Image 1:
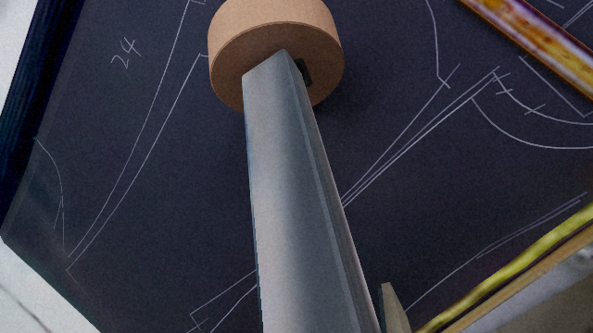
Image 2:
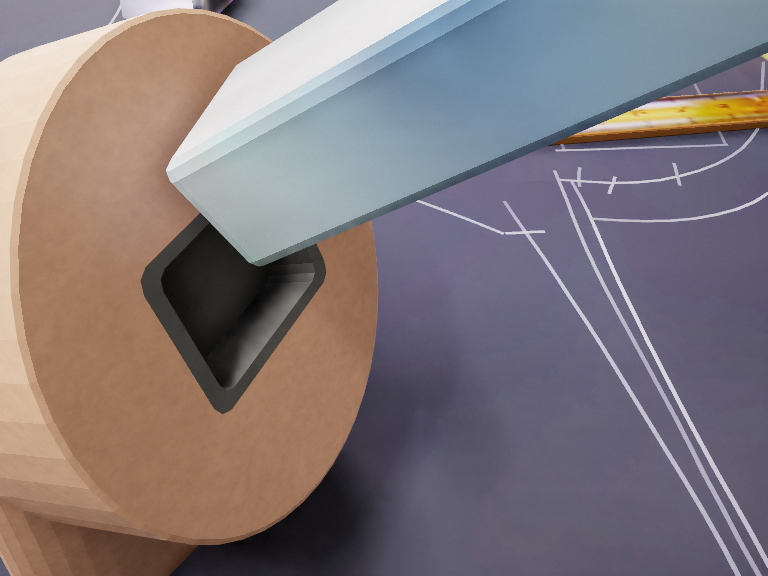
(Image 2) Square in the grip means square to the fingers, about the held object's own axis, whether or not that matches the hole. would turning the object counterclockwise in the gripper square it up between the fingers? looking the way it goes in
yes
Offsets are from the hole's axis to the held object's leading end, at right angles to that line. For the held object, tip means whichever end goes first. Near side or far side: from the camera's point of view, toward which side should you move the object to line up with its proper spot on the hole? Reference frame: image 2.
Far side
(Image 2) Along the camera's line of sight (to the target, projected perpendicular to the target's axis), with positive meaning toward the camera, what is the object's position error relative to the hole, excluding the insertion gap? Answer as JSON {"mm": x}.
{"mm": 11.6}
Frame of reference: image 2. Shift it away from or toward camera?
Away
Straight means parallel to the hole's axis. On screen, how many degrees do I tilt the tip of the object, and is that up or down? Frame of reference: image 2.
14°, up
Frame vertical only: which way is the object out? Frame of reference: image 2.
Toward the top
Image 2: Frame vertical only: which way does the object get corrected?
Toward the bottom
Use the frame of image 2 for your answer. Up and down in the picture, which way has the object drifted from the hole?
Up
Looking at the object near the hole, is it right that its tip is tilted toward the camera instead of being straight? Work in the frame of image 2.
No
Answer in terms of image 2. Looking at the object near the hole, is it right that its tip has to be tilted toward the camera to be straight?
Yes
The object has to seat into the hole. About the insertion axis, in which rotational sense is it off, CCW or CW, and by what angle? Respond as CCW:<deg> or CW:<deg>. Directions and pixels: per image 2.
CCW:8
